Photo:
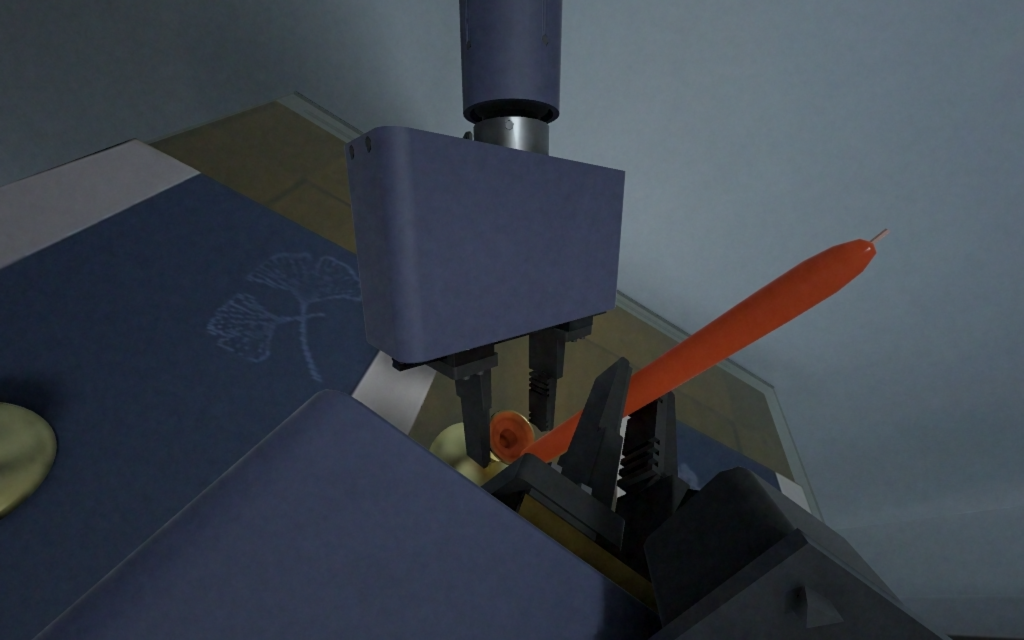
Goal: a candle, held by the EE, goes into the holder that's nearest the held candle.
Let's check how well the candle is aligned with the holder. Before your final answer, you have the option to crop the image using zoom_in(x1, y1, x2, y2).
zoom_in(390, 370, 620, 600)
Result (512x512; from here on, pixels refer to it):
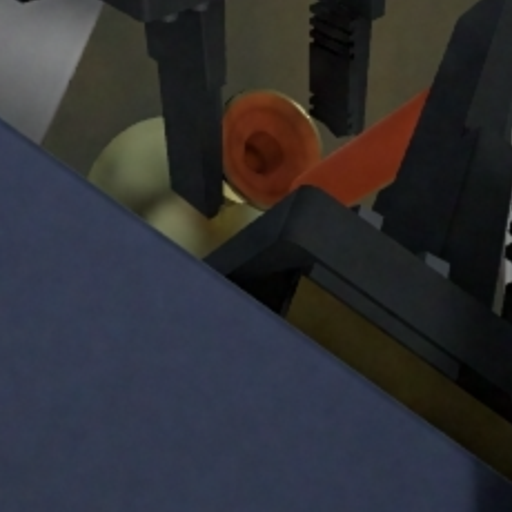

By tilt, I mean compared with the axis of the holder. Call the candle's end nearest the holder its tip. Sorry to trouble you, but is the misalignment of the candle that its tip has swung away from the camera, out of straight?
Yes

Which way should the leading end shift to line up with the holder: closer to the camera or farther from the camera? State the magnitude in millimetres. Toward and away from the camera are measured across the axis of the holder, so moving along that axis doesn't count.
farther, 11 mm

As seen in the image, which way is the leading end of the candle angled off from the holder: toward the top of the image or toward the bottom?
bottom

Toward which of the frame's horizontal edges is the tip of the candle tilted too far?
Toward the bottom edge

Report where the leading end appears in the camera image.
(308, 199)

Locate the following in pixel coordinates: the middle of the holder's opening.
(271, 147)

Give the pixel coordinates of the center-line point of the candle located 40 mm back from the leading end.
(395, 145)

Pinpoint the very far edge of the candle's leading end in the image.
(324, 188)

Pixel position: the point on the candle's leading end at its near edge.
(291, 211)

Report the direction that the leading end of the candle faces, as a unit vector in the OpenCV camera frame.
[-0.42, 0.57, 0.70]

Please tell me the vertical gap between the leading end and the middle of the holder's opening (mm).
19 mm

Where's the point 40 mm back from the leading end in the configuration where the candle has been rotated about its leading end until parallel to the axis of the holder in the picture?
(402, 146)

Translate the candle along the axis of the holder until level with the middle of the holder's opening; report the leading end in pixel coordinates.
(273, 219)

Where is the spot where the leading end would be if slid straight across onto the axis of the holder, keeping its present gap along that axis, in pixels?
(304, 124)
